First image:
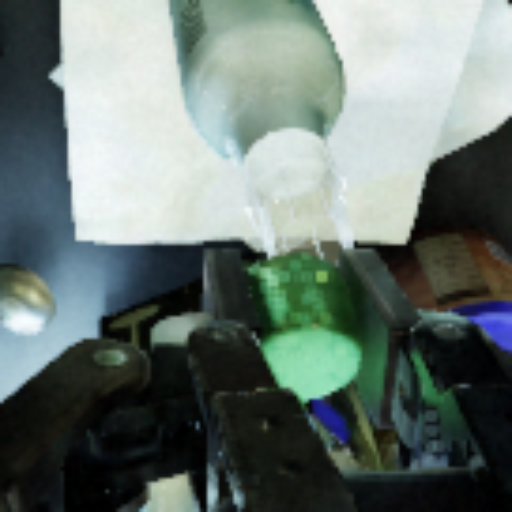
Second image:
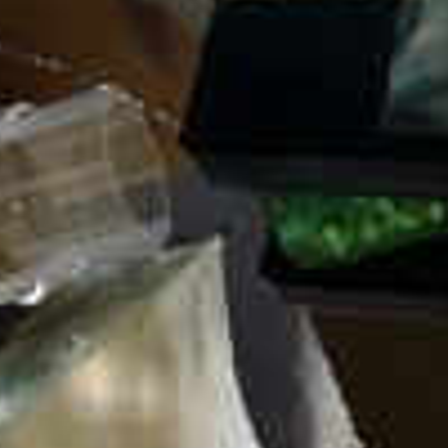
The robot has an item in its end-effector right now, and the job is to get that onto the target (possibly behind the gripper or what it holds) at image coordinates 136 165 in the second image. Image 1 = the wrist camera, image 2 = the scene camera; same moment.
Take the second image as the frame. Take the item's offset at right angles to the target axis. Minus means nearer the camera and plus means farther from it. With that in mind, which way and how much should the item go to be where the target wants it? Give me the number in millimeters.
-6.7 mm
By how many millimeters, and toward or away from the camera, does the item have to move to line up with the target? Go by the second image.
6.7 mm toward the camera.
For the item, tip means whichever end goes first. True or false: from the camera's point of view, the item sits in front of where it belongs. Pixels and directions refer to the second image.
False
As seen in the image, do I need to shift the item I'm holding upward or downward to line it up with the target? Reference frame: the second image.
upward
